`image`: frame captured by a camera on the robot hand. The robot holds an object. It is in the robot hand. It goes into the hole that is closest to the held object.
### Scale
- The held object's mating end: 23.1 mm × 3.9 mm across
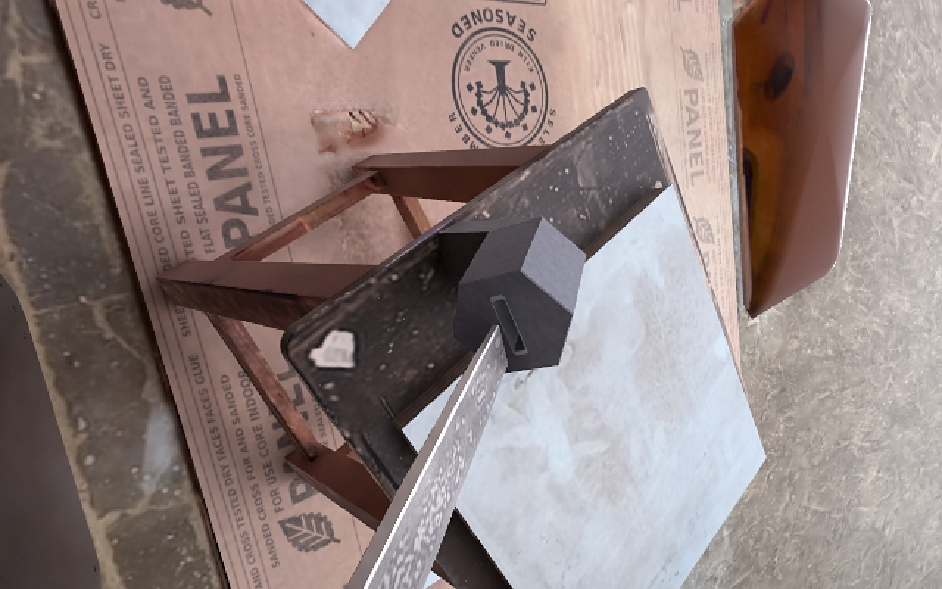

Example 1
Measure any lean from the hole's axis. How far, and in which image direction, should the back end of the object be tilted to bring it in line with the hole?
3° to the right
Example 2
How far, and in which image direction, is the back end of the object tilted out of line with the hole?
3° to the left
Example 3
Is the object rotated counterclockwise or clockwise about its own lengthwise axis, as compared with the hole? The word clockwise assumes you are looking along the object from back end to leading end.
clockwise
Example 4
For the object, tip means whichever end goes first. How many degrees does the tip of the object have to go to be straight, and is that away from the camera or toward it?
4°, away from the camera
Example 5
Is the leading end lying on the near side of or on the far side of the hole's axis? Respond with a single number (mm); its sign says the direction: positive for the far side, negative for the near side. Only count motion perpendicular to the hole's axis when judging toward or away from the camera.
6.3
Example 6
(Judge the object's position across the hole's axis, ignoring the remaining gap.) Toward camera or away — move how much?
6.3 mm toward the camera.
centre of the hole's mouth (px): [509, 326]
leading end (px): [500, 345]
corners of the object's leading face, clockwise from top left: [491, 324], [499, 325], [508, 364], [501, 364]
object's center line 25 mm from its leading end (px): [479, 390]
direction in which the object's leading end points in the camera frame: [0.33, -0.56, 0.76]
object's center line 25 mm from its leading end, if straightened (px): [483, 388]
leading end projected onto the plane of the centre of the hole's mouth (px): [503, 337]
